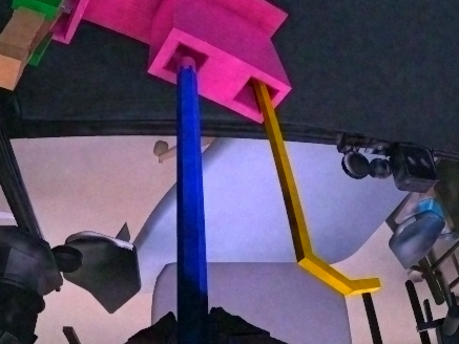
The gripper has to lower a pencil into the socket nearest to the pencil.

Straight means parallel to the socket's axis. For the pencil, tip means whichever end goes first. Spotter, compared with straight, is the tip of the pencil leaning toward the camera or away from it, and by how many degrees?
Toward the camera, 5°

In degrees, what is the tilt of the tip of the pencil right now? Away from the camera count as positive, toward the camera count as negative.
-5°

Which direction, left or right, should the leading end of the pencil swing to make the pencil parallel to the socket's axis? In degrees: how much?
Left, 1 deg

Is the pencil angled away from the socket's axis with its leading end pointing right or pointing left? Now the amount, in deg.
Right, 1 deg

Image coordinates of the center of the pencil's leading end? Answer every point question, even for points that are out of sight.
(186, 62)

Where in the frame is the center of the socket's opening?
(185, 61)

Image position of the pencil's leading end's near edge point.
(185, 55)

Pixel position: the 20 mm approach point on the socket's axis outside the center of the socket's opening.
(186, 78)

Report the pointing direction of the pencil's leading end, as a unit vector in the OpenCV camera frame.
[0.00, -0.88, 0.48]

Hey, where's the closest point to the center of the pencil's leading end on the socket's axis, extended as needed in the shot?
(185, 62)
